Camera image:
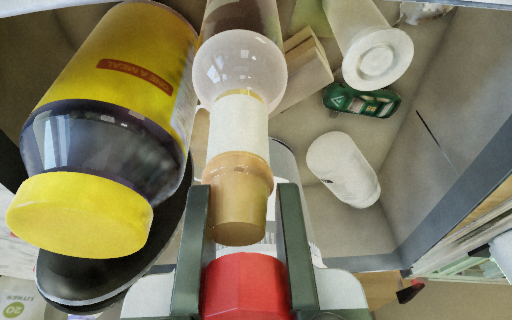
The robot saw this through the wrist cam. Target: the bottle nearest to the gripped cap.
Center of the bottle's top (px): (236, 235)
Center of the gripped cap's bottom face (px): (245, 272)
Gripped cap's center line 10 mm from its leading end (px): (246, 309)
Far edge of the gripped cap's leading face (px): (245, 290)
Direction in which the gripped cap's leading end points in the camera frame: [-0.03, -0.66, 0.75]
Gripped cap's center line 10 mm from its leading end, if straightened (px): (245, 311)
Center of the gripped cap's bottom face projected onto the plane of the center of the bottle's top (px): (245, 235)

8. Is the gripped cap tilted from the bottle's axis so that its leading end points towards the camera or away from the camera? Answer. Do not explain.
Away

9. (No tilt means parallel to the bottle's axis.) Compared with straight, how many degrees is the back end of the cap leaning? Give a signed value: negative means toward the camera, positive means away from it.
-8.5°

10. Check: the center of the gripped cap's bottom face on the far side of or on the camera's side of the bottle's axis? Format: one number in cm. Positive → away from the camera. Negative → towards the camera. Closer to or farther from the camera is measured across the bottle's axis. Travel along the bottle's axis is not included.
0.03
